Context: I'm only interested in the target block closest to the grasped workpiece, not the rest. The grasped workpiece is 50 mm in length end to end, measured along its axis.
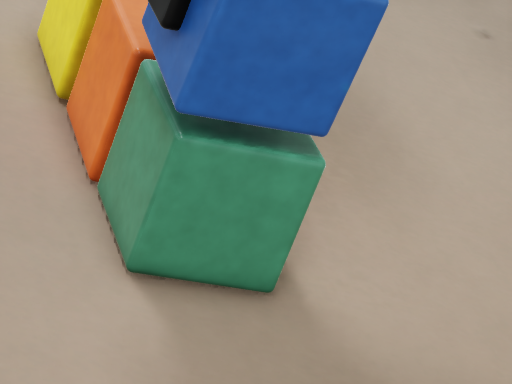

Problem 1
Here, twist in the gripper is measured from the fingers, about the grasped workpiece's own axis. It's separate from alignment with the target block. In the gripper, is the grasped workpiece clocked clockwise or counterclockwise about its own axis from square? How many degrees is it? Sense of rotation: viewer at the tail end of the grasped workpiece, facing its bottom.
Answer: Clockwise, 1°
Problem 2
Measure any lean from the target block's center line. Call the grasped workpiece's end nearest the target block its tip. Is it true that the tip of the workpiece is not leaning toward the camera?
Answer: Yes
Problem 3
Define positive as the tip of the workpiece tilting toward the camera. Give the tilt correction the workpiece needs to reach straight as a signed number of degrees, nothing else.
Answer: 5
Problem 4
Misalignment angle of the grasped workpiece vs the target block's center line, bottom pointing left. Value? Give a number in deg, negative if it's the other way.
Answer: 2
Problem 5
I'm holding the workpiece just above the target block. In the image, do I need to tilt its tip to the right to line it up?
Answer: Yes
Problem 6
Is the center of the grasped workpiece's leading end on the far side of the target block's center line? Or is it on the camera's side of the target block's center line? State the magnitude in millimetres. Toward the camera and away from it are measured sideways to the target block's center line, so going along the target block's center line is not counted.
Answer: Camera's side, 4.8 mm
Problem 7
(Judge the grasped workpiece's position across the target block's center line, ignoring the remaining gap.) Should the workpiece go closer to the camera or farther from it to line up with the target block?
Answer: Farther
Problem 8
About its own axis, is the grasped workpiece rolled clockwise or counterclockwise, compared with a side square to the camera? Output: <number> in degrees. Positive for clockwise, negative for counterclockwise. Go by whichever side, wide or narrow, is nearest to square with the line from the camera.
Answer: -26
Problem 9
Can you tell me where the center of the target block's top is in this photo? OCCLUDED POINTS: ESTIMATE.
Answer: (234, 108)
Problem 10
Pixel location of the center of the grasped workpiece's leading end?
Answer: (231, 80)
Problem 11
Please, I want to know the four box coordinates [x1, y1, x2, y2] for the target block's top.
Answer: [142, 55, 329, 162]
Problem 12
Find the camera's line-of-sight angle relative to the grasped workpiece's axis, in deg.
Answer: 62°
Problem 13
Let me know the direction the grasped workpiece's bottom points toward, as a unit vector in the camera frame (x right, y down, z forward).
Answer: [-0.36, 0.78, 0.51]
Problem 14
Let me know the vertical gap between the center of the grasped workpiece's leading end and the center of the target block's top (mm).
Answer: 10.2 mm
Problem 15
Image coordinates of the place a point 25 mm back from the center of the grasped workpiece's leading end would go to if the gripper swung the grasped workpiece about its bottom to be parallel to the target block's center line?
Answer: (259, 8)
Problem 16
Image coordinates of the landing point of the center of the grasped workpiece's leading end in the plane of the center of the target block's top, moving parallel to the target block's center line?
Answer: (220, 109)
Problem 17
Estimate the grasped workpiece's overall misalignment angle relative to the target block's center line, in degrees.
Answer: 5°
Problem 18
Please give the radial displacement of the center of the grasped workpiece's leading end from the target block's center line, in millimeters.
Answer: 6.1 mm
